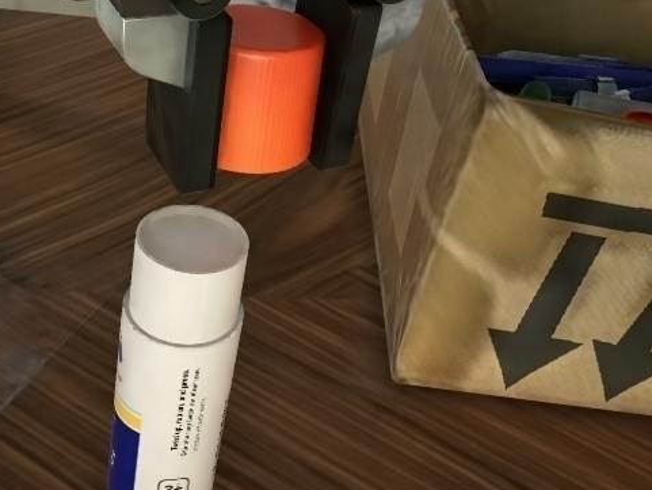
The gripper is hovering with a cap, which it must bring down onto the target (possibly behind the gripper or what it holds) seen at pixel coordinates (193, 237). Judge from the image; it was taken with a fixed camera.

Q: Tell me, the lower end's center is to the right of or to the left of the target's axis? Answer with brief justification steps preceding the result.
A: Lower end at (246, 142), target at (193, 237)
Gap along the axis ≈ 18.5 mm
Pushed straight on, it lands at (234, 213)
Its miss has a component of 37.3 px right
Scale that way ≈ 4.68 px/mm
Offset = 37.3 / 4.68 = 8.0 mm
Answer: Right

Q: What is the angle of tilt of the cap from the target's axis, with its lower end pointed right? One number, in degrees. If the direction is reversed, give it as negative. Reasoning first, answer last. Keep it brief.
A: Lower end at (246, 142)
20 mm back along its center line: (255, 52)
If it were straight, that would be at (260, 55)
The difference has a component of 4.6 px left
At about 5.09 px/mm, that's 4.6 / 5.09 = 0.9 mm
Its top leans asin(0.9 / 20) = 3° that way, so its lower end points right
Answer: 3

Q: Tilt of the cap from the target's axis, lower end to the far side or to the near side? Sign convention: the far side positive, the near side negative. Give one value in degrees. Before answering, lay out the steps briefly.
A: Lower end at (246, 142)
20 mm back along its center line: (255, 52)
If it were straight, that would be at (260, 55)
The difference has a component of 2.9 px to the far side
At about 2.24 px/mm, that's 2.9 / 2.24 = 1.3 mm
Its top leans asin(1.3 / 20) = 4° that way, so its lower end points to the near side
Answer: -4

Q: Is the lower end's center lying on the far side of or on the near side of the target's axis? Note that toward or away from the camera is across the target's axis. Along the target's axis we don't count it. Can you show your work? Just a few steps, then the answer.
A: Lower end at (246, 142), target at (193, 237)
Gap along the axis ≈ 18.5 mm
Pushed straight on, it lands at (234, 213)
Its miss has a component of 29.7 px to the far side
Scale that way ≈ 2.76 px/mm
Offset = 29.7 / 2.76 = 10.8 mm
Answer: Far side
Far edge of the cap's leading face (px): (249, 114)
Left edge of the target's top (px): (135, 229)
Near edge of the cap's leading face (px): (242, 173)
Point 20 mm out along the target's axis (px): (203, 157)
